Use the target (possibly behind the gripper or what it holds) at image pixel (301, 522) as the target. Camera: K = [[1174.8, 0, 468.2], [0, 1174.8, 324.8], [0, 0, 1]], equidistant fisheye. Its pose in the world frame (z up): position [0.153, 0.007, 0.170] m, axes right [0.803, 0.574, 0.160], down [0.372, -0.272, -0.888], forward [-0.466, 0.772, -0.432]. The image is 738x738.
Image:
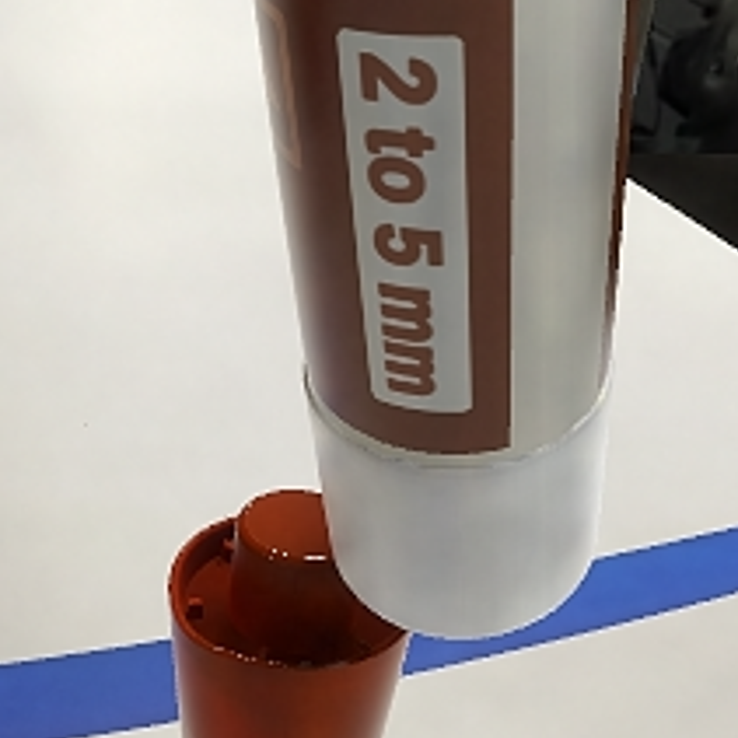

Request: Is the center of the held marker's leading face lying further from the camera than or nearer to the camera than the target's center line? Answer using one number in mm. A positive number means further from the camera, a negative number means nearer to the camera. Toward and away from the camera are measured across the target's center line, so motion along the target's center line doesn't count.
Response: -3

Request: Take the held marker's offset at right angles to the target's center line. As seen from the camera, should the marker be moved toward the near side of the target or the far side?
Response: far

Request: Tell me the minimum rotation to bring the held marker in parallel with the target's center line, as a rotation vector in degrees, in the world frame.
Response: [-19, -2, 0]

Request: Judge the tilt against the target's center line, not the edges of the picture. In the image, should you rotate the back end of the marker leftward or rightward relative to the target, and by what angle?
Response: Rightward, 9.4°

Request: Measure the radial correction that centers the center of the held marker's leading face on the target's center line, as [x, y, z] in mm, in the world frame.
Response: [-10.6, -4.0, 0.0]

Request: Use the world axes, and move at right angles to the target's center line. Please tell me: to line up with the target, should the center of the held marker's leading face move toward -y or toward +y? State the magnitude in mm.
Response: 4 mm -y

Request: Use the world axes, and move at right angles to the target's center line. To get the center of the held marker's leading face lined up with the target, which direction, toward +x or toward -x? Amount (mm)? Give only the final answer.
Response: 11 mm -x

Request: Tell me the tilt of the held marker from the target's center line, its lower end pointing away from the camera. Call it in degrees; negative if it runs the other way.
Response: +16.9

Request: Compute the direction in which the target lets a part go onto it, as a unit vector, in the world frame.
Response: [0.00, 0.00, -1.00]

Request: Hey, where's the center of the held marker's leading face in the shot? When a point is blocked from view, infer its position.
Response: (463, 529)

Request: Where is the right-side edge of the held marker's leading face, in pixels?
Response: (597, 534)

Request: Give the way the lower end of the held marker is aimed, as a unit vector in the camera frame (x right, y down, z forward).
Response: [0.02, 0.74, 0.67]

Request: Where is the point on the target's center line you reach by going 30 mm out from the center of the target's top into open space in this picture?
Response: (350, 106)

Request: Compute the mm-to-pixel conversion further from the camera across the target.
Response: 8.5

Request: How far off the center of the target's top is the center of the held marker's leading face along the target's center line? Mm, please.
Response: 3 mm

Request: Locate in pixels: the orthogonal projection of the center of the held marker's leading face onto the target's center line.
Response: (305, 482)

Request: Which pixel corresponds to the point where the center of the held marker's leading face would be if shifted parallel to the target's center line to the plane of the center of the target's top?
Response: (455, 569)
